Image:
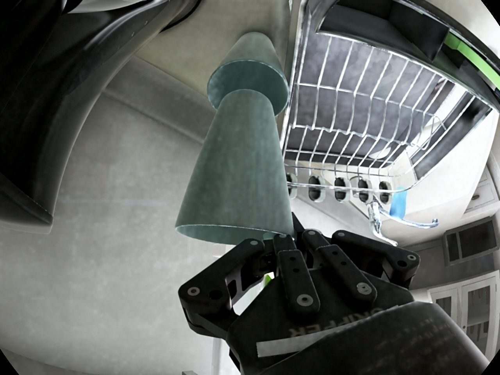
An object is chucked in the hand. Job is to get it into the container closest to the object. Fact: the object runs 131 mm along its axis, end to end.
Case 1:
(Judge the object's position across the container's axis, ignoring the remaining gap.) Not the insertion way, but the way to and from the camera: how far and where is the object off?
4.3 mm too far from the camera

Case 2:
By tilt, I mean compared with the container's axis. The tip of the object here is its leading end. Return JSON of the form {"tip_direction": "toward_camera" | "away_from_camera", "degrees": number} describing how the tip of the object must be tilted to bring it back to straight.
{"tip_direction": "away_from_camera", "degrees": 4}
